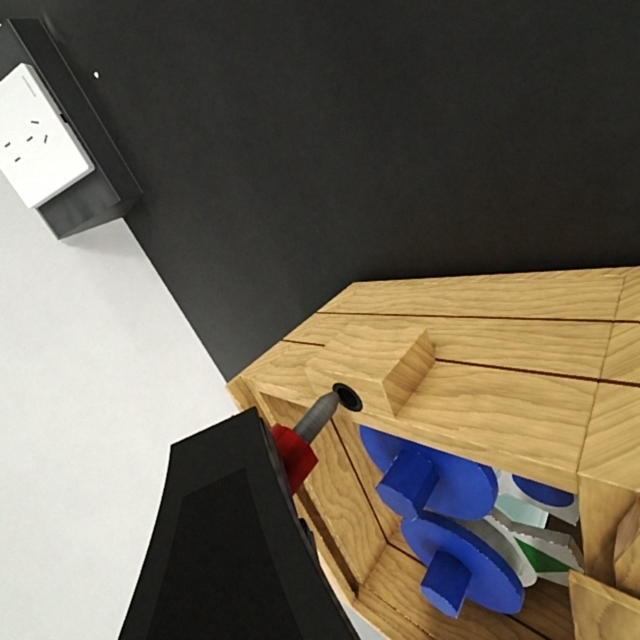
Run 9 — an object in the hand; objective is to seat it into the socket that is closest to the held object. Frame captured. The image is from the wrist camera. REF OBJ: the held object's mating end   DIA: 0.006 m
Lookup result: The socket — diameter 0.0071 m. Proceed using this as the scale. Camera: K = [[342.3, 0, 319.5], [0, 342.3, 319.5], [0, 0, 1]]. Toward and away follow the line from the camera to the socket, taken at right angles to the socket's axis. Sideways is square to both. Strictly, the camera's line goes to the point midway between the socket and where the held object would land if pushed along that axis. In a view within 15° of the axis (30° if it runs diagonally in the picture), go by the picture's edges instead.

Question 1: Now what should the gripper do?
Tilt the object's tail end 3.5° left, pivoting on its leading end. Move the object 3.0 mm right and 2.2 mm farther from the camera. Then slide it straight in.

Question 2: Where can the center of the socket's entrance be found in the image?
x=347, y=397

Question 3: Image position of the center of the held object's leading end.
x=335, y=394

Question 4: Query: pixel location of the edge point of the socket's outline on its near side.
x=351, y=392

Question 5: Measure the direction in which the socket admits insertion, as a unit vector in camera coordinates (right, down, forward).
[0.63, -0.52, 0.58]

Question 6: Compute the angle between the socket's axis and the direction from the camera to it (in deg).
60.1°

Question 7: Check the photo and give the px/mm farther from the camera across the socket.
1.7

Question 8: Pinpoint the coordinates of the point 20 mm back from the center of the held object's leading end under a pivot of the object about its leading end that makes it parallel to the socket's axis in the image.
x=287, y=446

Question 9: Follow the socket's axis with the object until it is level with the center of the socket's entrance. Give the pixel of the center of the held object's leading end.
x=342, y=387
